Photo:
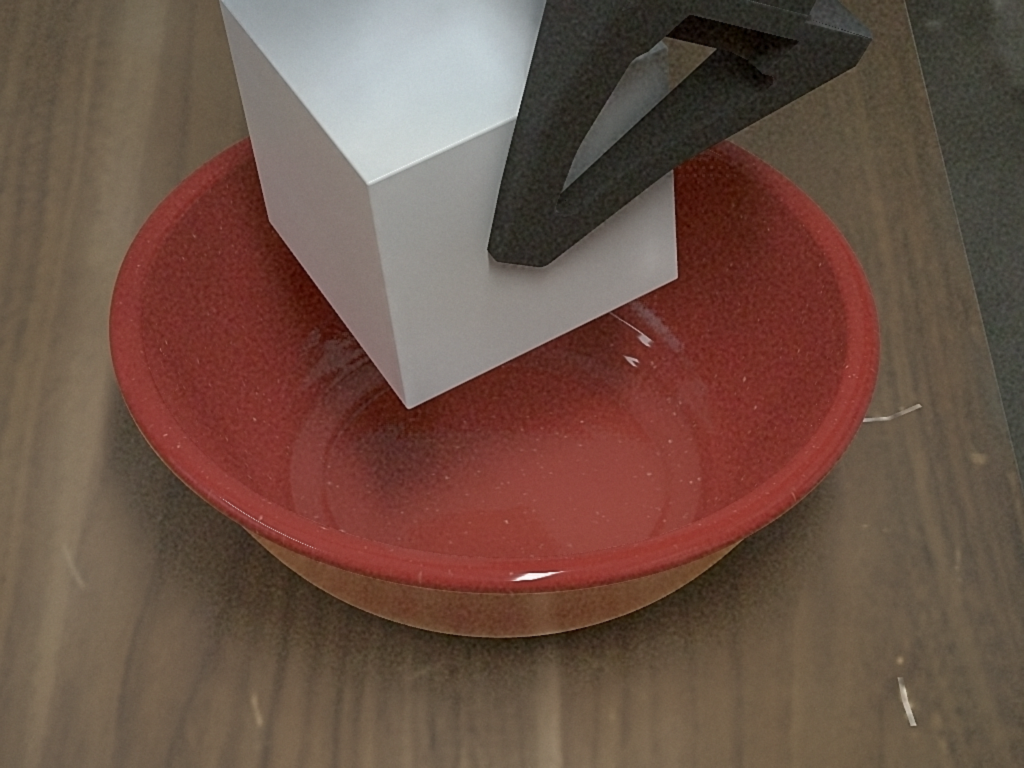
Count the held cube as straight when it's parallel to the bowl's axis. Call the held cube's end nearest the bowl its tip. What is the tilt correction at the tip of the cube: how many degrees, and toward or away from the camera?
7° toward the camera

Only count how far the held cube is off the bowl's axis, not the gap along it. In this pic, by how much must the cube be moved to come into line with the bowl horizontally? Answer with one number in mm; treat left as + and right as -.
-5.7 mm

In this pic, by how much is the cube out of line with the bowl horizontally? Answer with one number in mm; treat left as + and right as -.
+5.7 mm

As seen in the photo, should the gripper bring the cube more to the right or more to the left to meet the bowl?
It should bring it more to the right.

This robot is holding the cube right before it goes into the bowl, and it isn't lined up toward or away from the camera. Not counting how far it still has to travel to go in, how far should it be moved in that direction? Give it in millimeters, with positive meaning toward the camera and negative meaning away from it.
+10.0 mm

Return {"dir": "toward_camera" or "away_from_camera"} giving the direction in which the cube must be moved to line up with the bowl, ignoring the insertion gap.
{"dir": "toward_camera"}

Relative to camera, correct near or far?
Near

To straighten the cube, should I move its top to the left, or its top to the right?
Top to the right

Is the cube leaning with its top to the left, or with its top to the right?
Top to the left

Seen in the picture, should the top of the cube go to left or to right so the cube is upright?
right
